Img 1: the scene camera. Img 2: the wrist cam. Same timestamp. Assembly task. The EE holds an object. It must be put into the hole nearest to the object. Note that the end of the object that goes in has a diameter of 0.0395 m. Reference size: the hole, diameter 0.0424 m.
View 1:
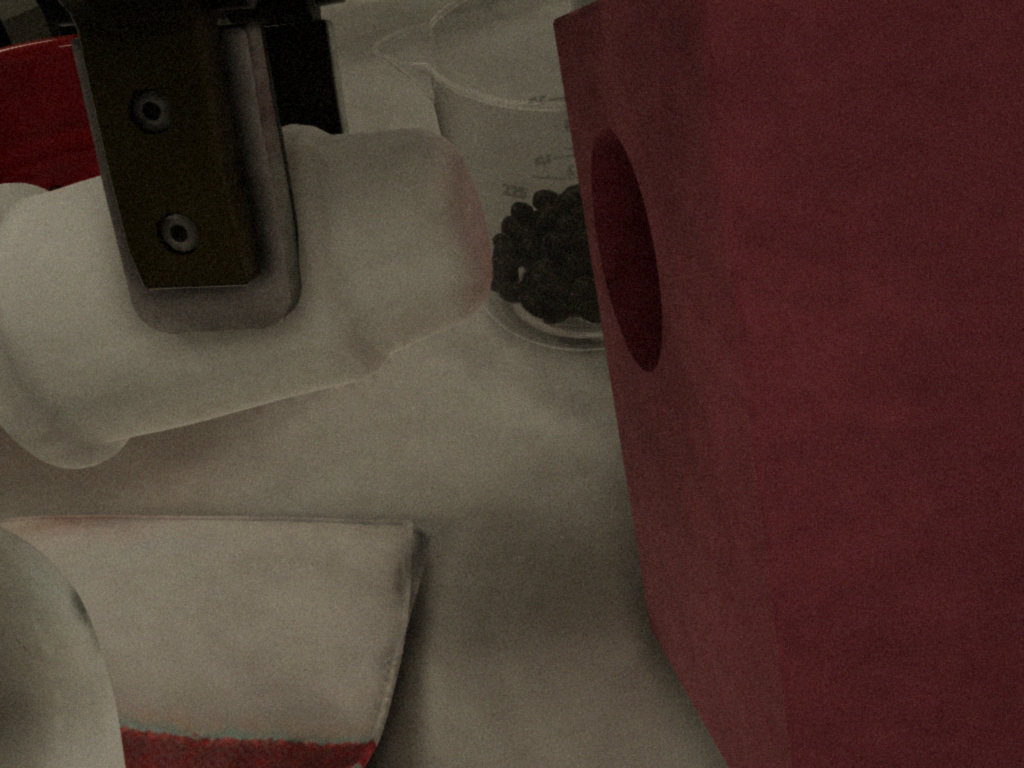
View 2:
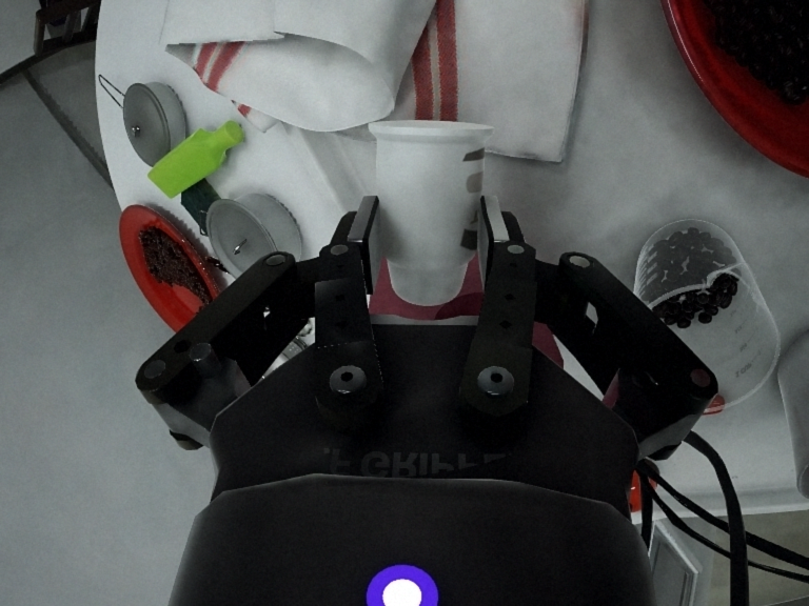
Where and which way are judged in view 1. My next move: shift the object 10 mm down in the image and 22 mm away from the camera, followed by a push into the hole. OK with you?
No. Tilt the object's tail end 3 deg up in the image and 14 deg toward the camera, pivoting on its leading end. Then make that move, and guide it straight in.
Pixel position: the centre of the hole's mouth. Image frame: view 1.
[623, 251]
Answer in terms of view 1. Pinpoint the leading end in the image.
[475, 216]
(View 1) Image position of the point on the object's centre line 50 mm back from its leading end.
[169, 296]
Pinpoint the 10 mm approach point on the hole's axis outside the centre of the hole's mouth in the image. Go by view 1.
[567, 263]
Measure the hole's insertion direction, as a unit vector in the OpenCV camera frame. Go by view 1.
[0.97, -0.21, 0.09]
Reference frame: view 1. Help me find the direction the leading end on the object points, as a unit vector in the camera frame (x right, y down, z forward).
[0.96, -0.22, -0.16]
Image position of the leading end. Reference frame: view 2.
[426, 295]
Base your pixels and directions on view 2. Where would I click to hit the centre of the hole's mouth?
[476, 316]
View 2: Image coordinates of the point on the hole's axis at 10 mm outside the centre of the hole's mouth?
[474, 299]
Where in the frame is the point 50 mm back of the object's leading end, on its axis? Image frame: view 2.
[429, 177]
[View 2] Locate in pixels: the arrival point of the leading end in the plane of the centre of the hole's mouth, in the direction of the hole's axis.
[437, 341]
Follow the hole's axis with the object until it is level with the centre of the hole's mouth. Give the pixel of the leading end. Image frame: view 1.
[643, 182]
